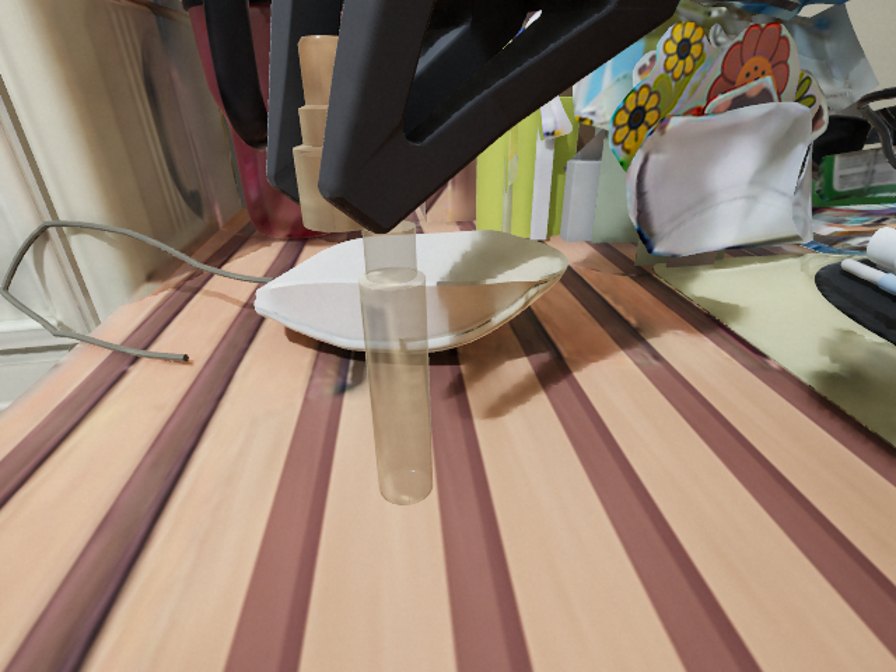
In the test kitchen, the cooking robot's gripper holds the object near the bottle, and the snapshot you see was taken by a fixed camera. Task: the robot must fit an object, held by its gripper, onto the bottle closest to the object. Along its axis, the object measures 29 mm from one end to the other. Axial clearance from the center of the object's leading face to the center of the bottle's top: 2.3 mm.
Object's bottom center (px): (342, 222)
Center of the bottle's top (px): (388, 226)
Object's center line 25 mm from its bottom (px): (326, 66)
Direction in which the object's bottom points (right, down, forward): [0.01, 0.90, 0.44]
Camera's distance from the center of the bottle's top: 9.9 cm
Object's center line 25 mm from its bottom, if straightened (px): (326, 66)
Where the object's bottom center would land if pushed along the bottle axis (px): (344, 235)
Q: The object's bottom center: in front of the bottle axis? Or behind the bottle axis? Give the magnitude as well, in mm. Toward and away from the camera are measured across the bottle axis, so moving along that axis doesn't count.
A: In front, 5.0 mm
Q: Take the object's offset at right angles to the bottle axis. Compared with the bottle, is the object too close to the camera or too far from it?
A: Too close
